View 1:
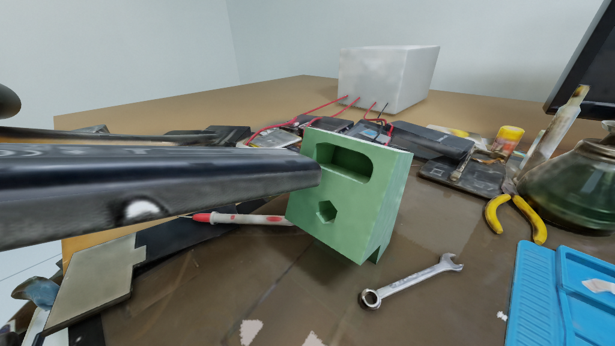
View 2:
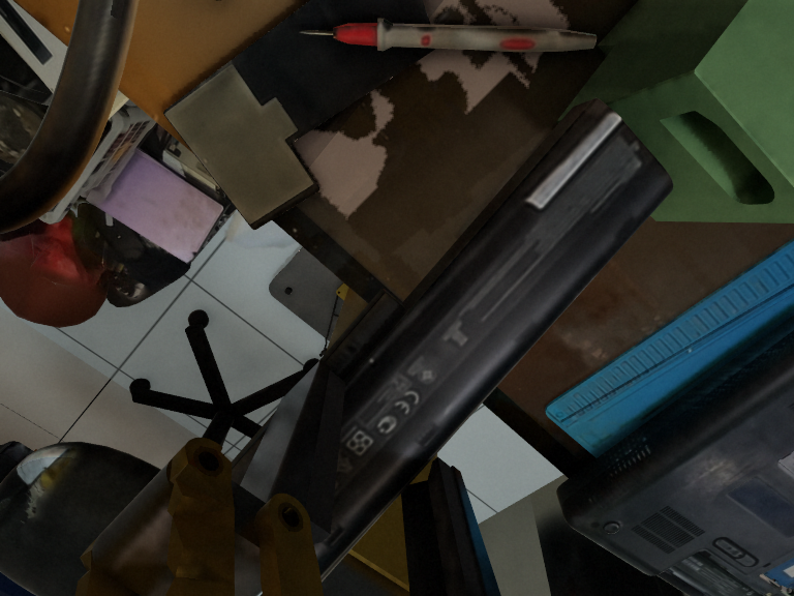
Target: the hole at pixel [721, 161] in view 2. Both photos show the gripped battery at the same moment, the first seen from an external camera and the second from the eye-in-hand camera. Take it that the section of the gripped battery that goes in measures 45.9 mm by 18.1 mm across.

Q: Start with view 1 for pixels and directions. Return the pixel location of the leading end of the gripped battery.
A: [297, 165]

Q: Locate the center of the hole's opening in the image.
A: [340, 161]

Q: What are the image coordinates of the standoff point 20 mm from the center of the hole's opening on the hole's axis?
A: [325, 161]

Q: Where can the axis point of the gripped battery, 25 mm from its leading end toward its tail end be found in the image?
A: [270, 167]

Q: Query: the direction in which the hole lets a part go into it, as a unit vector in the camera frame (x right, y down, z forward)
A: [0.59, -0.05, 0.80]

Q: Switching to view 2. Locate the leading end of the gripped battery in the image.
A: [628, 146]

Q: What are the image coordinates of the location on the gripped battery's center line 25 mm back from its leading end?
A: [581, 200]

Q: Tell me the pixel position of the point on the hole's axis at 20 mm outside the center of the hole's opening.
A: [685, 207]

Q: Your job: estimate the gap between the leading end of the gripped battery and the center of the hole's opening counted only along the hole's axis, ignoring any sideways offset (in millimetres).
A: 13.2

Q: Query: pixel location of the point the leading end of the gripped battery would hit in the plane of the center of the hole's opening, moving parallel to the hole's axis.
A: [652, 117]

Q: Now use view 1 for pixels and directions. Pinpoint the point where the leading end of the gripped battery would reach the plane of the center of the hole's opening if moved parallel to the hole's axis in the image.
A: [308, 165]

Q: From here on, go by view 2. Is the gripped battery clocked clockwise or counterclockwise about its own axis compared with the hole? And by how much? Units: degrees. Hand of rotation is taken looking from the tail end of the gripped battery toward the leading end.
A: 0.1 degrees counterclockwise

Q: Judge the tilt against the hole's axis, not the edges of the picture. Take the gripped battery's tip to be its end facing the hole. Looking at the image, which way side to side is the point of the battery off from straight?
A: Right

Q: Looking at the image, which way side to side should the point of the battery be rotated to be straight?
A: Left

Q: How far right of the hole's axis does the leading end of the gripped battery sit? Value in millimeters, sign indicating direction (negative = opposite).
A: -27.6

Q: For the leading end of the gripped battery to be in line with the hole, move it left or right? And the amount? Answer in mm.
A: 27.6 mm right

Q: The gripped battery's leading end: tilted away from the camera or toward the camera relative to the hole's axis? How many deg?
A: 0.6 degrees toward

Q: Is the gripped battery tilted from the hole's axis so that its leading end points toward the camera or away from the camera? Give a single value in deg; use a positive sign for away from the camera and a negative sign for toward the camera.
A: -0.6

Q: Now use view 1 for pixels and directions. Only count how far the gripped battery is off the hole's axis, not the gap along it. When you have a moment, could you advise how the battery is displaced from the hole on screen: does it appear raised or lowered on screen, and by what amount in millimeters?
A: Lowered, 2.2 mm

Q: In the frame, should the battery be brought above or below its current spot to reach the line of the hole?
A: Above
